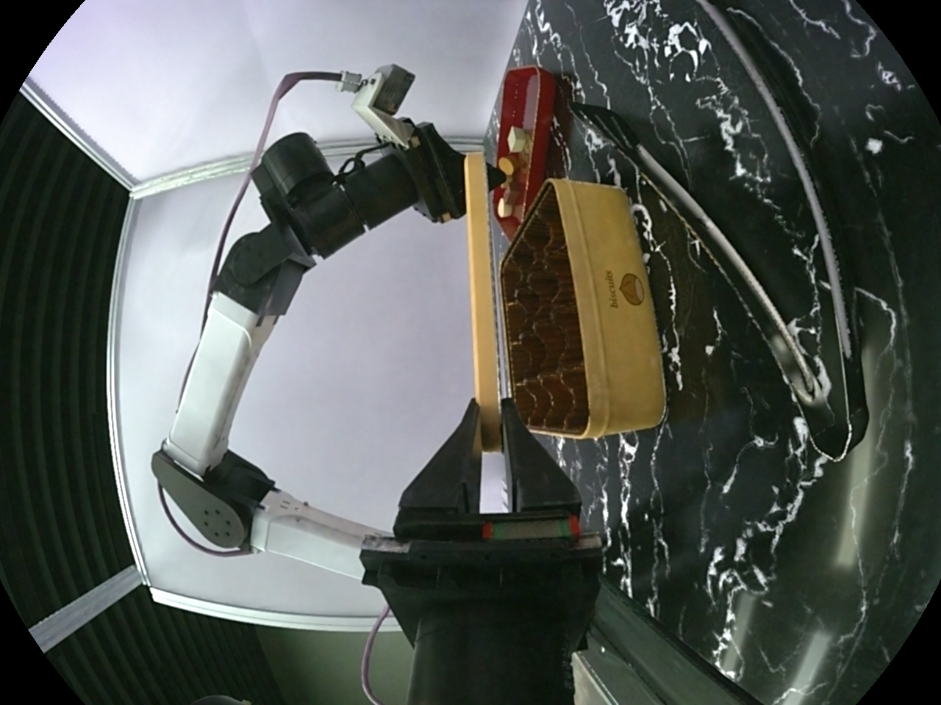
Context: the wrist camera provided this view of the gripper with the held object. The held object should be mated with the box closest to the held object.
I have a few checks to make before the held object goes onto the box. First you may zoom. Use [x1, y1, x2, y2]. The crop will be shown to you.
[300, 0, 820, 520]
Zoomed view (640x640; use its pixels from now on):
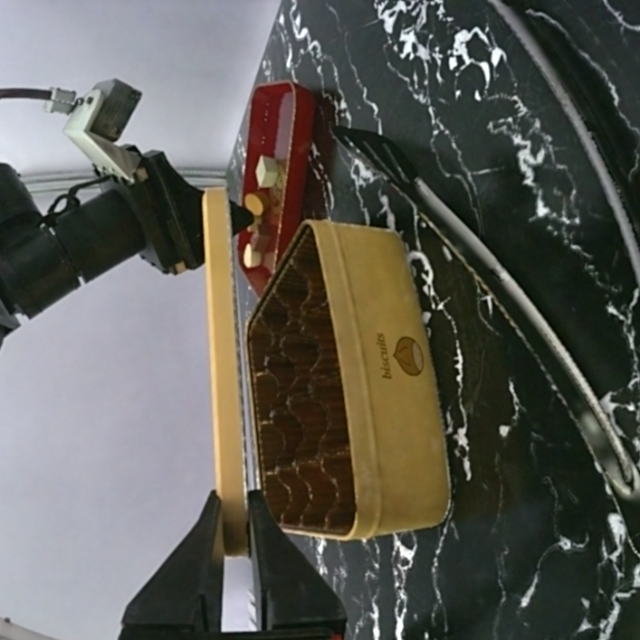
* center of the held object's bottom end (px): (243, 387)
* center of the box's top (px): (284, 398)
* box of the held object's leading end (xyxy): [227, 162, 252, 573]
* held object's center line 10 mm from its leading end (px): (227, 388)
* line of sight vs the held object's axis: 90°
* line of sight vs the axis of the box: 71°
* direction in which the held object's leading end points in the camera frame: [1.00, -0.05, -0.08]
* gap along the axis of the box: 33 mm
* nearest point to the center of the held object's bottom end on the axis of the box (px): (237, 400)

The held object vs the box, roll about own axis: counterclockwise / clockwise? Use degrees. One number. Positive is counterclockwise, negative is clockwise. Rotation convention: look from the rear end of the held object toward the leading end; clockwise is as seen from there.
-3

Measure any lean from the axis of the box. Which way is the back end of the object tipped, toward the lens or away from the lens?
Away from the lens

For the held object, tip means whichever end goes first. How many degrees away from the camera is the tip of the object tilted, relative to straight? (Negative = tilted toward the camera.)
-13°

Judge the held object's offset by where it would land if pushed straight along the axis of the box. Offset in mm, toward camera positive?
21 mm

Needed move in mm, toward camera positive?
-21 mm

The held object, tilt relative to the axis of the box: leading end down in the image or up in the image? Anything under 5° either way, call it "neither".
neither
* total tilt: 14°
